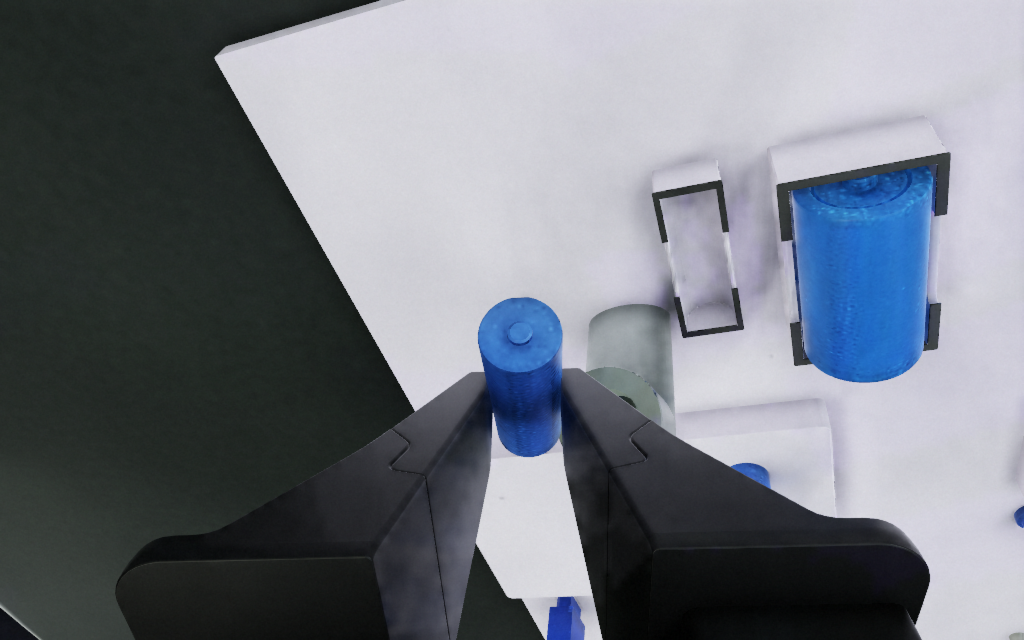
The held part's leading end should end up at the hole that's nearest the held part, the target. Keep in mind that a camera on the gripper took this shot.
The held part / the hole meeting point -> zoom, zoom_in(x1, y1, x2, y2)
zoom_in(350, 280, 700, 630)
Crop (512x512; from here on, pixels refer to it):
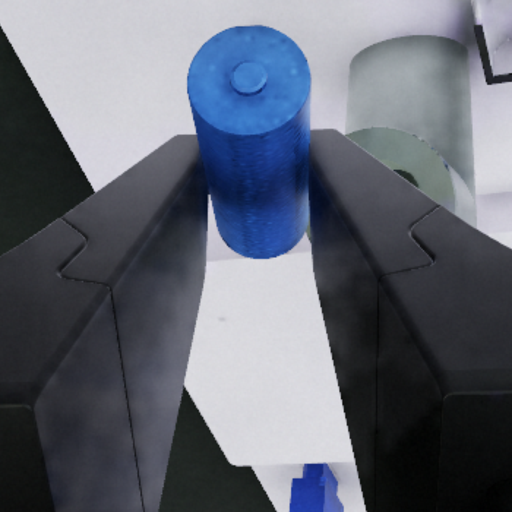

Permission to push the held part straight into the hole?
No. Tilt the held part's tail end 15° to the left and 12° toward the bottom of the picture, pivoting on its leading end. Shift the held part 13.3 mm to the right and 4.3 mm toward the top of the picture. Then guide it straight in.
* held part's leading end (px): (262, 215)
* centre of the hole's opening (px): (376, 203)
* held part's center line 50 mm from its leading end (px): (245, 77)
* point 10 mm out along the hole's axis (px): (364, 196)
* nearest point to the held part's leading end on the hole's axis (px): (344, 185)
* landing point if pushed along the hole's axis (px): (303, 230)
